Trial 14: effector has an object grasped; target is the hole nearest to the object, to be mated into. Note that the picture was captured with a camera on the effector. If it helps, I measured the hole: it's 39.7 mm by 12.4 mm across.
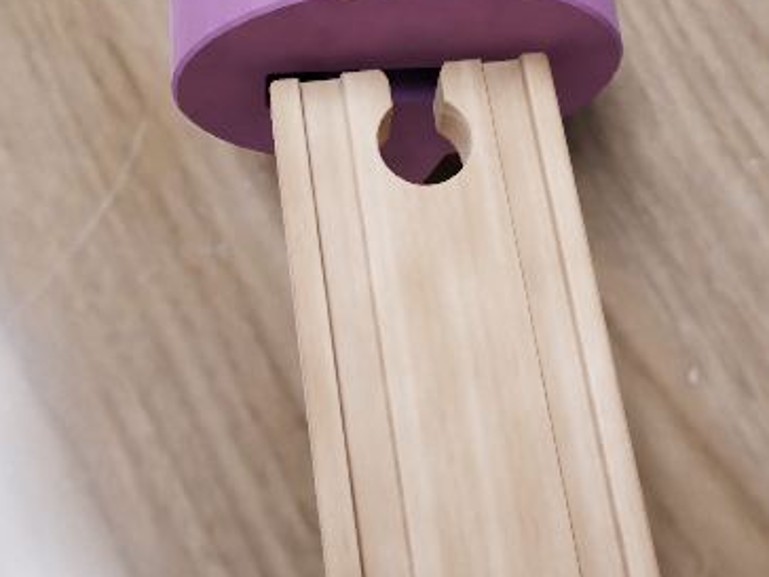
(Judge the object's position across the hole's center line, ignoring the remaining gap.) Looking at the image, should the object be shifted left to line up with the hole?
Yes

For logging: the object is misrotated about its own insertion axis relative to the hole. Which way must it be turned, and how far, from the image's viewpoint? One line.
clockwise 2 degrees

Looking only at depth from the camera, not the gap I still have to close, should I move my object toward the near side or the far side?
Toward the far side.

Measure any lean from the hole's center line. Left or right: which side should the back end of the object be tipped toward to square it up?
Left

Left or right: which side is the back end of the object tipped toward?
Right
